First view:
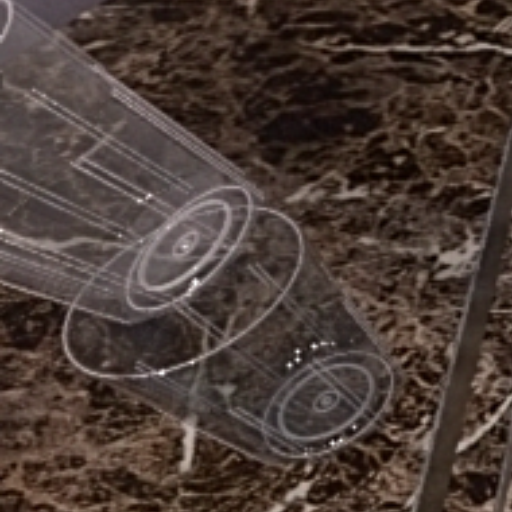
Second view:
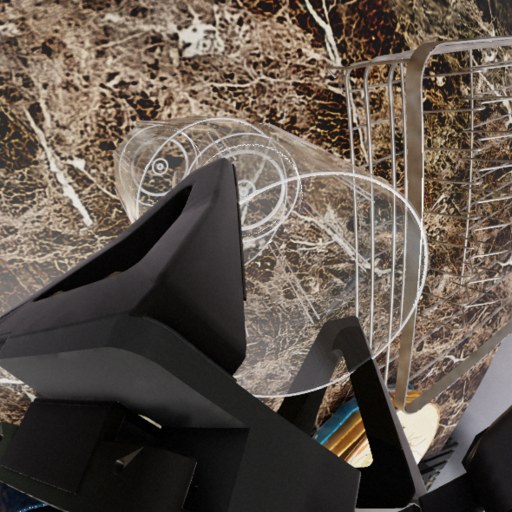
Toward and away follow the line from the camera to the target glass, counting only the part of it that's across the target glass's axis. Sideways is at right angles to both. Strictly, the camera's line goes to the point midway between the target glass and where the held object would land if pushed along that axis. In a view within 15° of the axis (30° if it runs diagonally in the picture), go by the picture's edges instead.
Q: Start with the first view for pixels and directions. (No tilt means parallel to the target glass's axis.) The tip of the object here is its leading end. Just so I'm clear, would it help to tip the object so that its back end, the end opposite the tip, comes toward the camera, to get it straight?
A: Yes
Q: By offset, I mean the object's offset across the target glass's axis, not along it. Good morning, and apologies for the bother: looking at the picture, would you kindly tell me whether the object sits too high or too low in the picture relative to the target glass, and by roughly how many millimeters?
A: Too high, by 11 mm
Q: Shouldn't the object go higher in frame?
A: No
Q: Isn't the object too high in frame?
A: Yes
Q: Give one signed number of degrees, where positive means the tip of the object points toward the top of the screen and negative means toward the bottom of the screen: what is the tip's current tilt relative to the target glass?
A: 13.9
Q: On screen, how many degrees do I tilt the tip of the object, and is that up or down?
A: 13.9°, down
